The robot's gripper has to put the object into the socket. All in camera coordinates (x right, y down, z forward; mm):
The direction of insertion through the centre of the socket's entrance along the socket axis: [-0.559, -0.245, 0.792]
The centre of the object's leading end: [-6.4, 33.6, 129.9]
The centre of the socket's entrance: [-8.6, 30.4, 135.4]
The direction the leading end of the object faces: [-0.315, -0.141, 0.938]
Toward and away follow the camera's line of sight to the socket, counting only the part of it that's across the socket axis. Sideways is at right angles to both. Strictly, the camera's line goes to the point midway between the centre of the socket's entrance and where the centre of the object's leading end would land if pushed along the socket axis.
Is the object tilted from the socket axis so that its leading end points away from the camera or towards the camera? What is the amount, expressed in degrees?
16° away
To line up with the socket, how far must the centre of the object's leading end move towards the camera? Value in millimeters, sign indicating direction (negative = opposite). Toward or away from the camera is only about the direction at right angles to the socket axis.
0
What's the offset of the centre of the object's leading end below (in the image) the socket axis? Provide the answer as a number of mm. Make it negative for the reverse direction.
2
